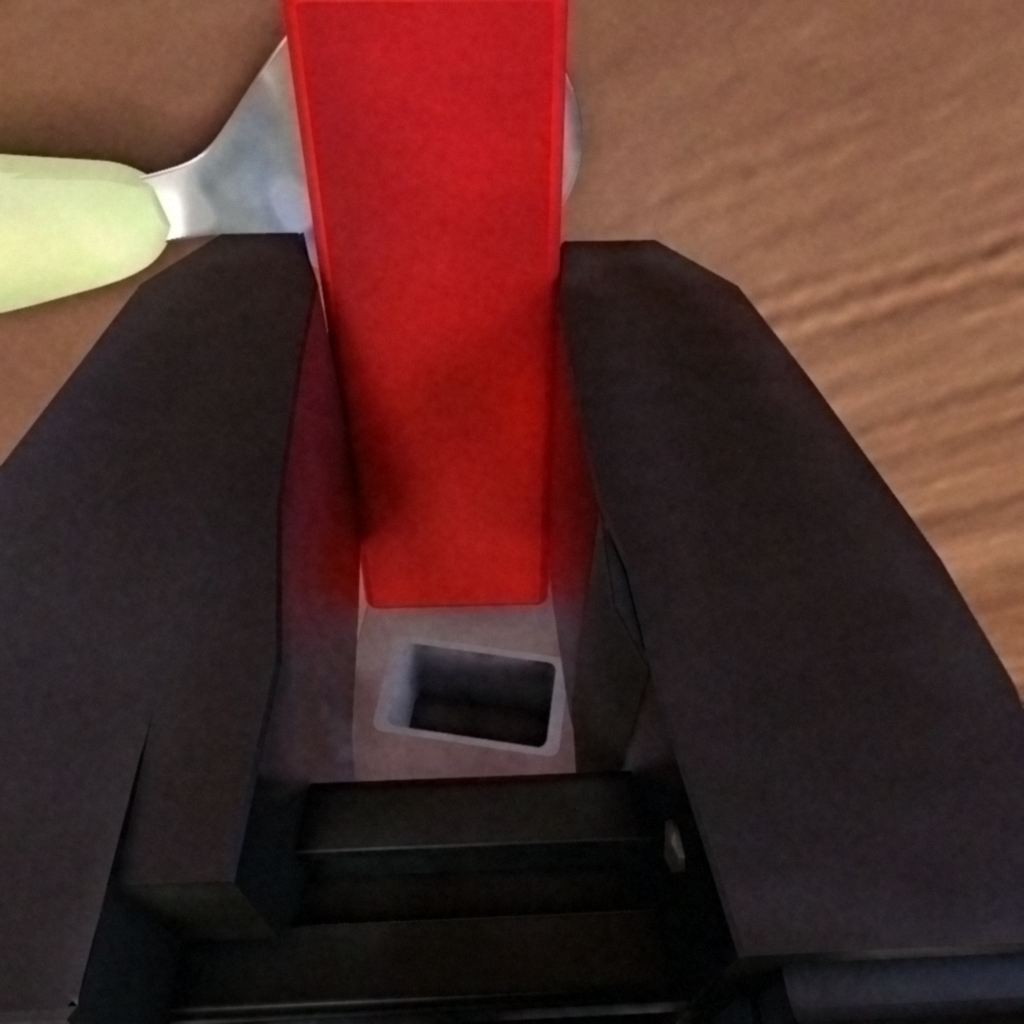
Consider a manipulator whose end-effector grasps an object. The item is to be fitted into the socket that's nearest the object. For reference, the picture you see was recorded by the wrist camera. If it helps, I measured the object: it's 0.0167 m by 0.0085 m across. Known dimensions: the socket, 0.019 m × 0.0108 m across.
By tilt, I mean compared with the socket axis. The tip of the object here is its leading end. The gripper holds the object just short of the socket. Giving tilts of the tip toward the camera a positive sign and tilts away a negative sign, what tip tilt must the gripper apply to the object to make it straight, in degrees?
-17°

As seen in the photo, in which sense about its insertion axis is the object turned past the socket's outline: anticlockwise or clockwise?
anticlockwise

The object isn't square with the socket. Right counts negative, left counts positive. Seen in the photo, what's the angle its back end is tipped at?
-2°

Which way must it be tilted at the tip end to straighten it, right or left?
right

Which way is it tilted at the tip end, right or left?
left
